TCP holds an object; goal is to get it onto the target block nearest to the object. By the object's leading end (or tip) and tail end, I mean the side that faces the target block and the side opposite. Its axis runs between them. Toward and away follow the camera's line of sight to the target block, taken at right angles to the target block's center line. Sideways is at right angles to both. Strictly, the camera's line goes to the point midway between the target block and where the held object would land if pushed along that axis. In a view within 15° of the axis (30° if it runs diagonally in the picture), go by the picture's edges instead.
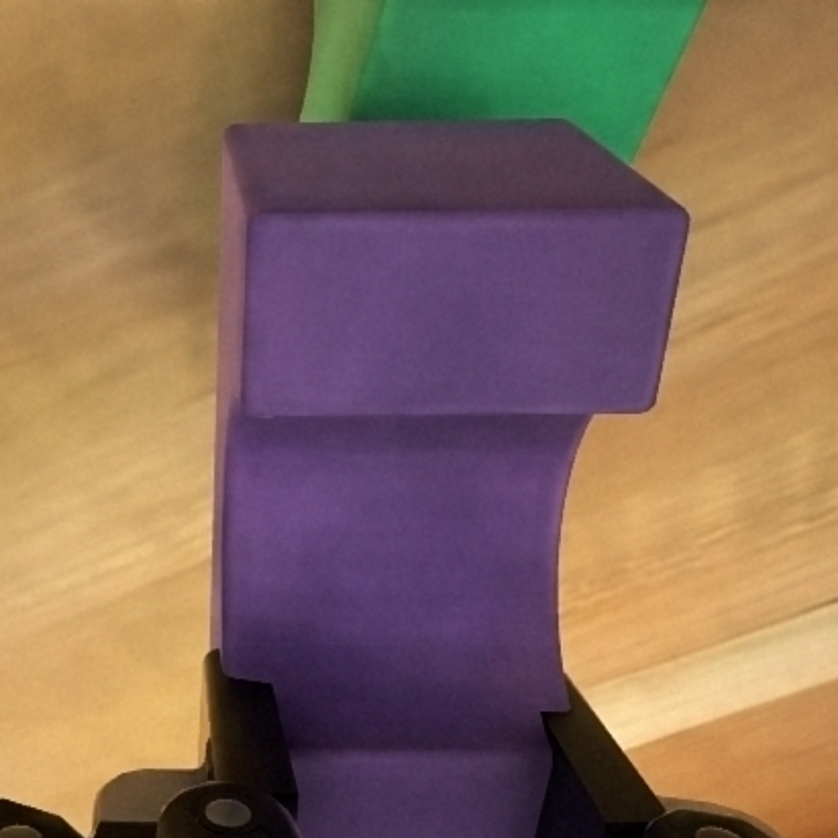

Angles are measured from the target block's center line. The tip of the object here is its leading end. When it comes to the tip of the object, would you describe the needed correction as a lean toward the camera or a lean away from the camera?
Toward
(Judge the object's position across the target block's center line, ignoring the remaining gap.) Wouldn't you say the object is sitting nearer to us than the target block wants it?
No
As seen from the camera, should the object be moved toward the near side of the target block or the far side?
near
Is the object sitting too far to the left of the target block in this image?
Yes
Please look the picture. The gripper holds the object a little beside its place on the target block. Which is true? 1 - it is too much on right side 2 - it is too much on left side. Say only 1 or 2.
2
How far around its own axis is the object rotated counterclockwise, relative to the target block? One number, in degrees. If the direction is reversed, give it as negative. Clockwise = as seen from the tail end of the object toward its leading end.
10
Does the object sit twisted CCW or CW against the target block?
It sits twisted 10° CCW.
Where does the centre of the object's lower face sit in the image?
[369, 438]
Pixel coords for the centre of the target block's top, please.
[472, 205]
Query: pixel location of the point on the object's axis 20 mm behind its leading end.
[396, 511]
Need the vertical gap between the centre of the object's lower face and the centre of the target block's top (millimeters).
21
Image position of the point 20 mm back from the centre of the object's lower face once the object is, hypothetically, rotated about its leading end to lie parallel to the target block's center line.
[409, 552]
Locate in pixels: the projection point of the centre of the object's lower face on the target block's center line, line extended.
[522, 300]
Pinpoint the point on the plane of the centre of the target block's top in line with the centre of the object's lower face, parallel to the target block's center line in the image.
[334, 338]
